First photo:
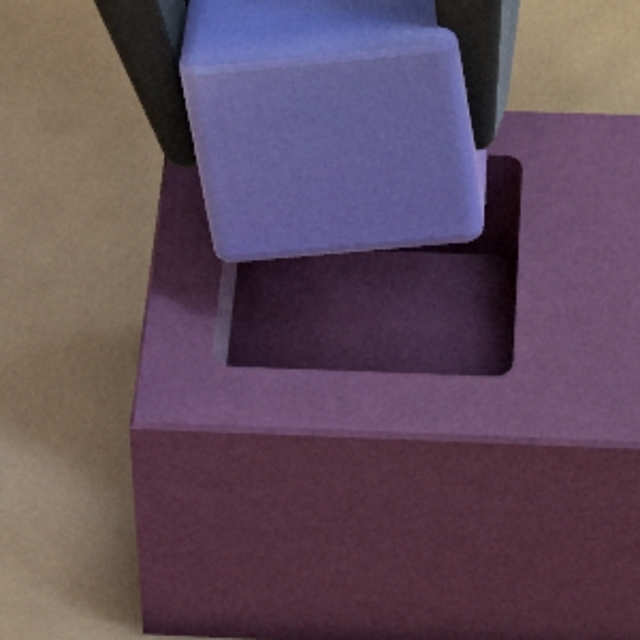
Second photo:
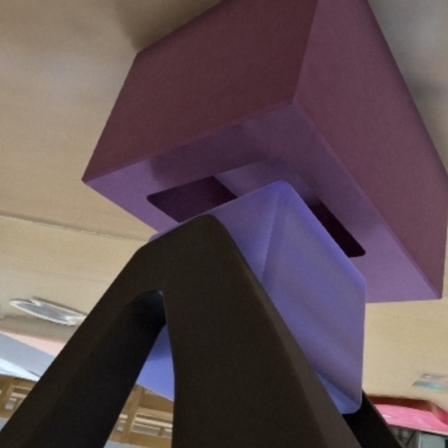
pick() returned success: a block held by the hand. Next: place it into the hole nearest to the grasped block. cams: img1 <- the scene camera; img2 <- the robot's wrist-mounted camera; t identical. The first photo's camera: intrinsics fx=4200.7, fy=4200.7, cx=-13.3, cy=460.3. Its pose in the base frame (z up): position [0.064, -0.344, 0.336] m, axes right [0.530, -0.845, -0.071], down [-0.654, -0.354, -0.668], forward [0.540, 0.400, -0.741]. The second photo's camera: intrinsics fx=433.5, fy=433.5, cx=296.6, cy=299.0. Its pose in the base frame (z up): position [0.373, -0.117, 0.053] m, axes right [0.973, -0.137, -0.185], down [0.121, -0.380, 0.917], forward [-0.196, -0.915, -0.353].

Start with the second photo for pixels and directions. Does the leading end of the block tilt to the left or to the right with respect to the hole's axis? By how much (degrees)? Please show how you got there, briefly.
Leading end at (261, 256)
10 mm back along its center line: (251, 302)
If it were straight, that would be at (249, 306)
The difference has a component of 1.2 px to the right
At about 5.79 px/mm, that's 1.2 / 5.79 = 0.2 mm
Its tail end leans asin(0.2 / 10) = 1° that way, so its leading end points to the left
So: left, 1°

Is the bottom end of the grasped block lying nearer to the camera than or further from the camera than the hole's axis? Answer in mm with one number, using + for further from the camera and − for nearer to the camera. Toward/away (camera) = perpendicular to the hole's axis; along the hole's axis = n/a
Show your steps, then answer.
The second photo: leading end at (261, 256), hole at (258, 226)
The first photo: leading end at (356, 177), hole at (370, 258)
Let g be the gap along the axis, d the offset away from the second photo's camera, and s the offset to the right in the second photo
s ≈ 1.8 mm
In the second photo it looks 5.1 mm out along the axis: 0.88 g + 0.48 d - 0.01 s = 5.1
In the first photo it looks 8.8 mm out along the axis: 0.7 g - 0.53 d + 0.48 s = 8.8
Solving: g = 8.1 mm, d = -4.2 mm
So: -4.2

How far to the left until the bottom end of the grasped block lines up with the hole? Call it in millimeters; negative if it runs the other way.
+1.8

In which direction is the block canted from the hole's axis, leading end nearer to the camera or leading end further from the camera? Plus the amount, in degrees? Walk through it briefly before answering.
If it were straight, the block would be seen about 65° from end-on
It's seen about 52° from end-on
Its tail end leans 65 - 52 = 13° nearer to the camera, so its leading end points further from the camera
So: further, 13°

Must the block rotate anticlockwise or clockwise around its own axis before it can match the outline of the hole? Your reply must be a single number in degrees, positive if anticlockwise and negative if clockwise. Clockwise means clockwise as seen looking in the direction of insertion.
-1
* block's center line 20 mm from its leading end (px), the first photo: (330, 20)
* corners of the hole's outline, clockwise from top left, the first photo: (235, 146), (523, 155), (512, 377), (210, 365)
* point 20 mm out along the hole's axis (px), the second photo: (234, 320)
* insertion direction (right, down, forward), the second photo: [0.19, -0.92, 0.35]
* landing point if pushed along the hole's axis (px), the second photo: (270, 219)
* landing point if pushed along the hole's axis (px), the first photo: (356, 230)

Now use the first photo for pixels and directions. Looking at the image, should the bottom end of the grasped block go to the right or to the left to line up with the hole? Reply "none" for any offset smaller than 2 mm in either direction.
none

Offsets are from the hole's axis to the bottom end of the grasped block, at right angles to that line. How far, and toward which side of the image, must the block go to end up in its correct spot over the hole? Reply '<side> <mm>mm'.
right 1.4mm
